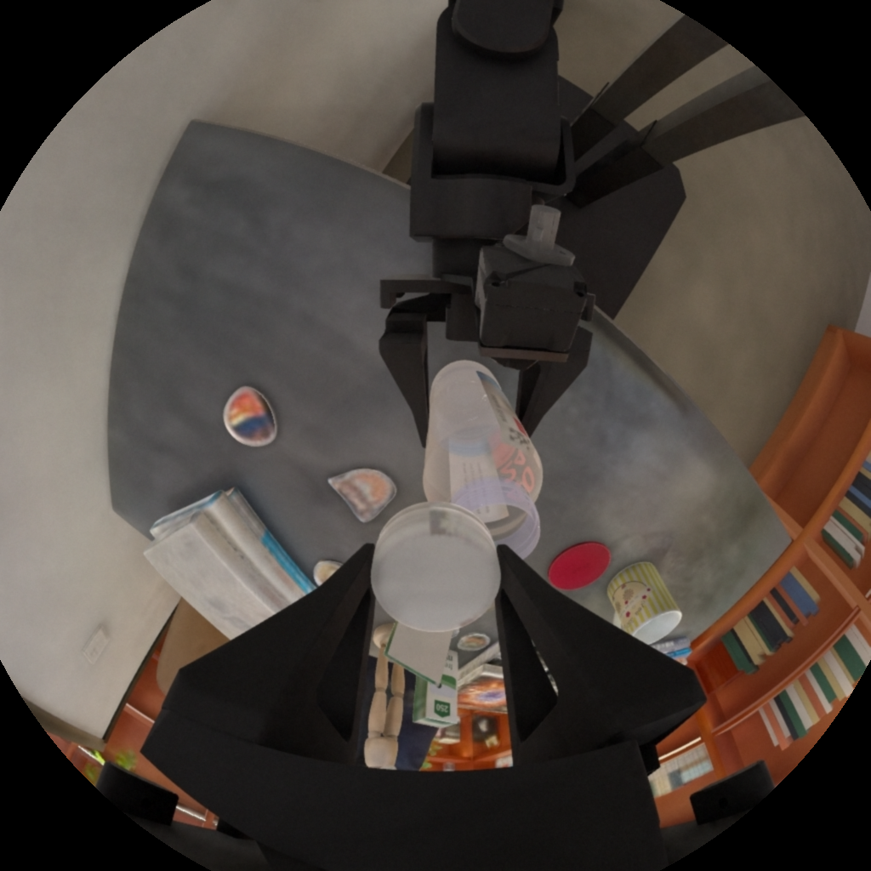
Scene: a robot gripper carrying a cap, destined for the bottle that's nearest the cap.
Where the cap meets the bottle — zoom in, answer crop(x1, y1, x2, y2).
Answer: crop(240, 350, 630, 740)
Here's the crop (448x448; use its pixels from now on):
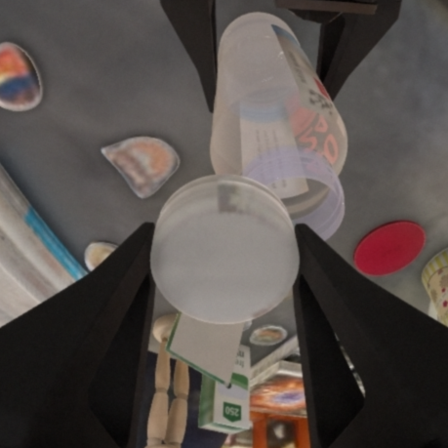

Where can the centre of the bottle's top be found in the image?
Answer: (293, 217)

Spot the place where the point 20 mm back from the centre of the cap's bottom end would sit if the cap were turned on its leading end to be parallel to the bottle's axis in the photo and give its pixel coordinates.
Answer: (223, 287)

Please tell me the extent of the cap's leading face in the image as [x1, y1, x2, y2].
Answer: [156, 173, 291, 291]

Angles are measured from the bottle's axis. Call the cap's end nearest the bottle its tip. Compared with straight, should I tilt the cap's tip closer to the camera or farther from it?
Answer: Closer to the camera.

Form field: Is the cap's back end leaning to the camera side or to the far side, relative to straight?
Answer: The back end leans 17.5° to the camera side.

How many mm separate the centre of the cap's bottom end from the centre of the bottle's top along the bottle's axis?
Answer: 8.0 mm

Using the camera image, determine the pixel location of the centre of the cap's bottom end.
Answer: (224, 236)

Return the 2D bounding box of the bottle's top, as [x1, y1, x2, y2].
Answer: [240, 175, 344, 253]

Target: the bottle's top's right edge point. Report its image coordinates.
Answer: (345, 211)

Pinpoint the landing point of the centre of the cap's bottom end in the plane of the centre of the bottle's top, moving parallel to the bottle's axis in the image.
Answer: (224, 219)

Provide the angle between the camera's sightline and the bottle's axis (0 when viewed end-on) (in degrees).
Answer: 42.6°

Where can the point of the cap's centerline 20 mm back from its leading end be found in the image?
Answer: (224, 270)

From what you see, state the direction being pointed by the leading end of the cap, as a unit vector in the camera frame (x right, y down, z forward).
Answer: [-0.01, -0.11, 0.99]

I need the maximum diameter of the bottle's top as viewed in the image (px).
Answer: 106 px

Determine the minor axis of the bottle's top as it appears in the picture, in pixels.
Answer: 77 px
